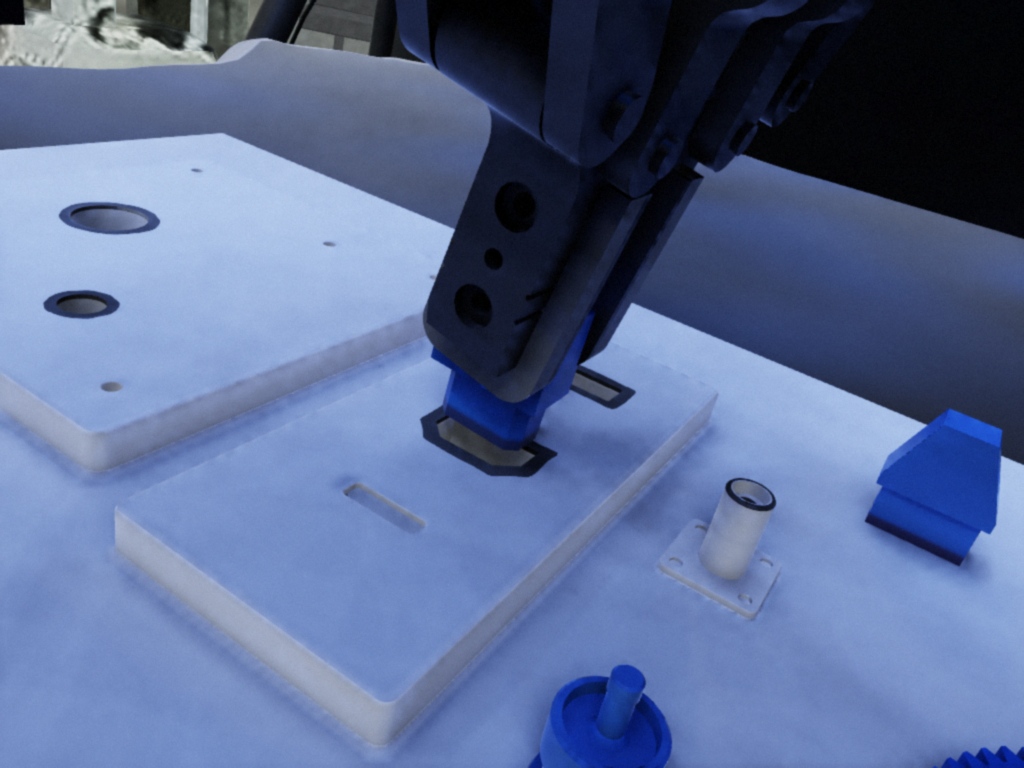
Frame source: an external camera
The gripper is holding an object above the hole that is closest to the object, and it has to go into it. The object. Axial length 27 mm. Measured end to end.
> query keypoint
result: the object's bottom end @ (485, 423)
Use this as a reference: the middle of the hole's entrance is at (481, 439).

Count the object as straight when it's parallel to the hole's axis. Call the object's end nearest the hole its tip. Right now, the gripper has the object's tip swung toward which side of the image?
Left
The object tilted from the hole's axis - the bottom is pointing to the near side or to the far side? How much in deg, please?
far side, 3.2°
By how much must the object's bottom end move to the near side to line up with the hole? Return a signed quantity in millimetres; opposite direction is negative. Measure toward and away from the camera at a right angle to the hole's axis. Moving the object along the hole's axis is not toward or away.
+0.3
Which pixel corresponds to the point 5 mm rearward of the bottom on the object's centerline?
(492, 400)
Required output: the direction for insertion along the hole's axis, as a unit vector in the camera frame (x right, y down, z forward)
[-0.20, 0.86, 0.46]
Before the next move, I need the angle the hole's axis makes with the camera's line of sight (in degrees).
58.0°
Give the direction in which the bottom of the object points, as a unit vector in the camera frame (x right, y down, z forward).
[-0.26, 0.82, 0.51]
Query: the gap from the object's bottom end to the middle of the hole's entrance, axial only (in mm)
3.2 mm
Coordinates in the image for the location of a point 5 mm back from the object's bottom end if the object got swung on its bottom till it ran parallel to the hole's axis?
(490, 399)
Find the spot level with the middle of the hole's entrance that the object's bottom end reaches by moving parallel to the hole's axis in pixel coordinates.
(482, 438)
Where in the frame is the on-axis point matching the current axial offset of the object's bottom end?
(485, 424)
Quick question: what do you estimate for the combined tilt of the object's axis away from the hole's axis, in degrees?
4.8°
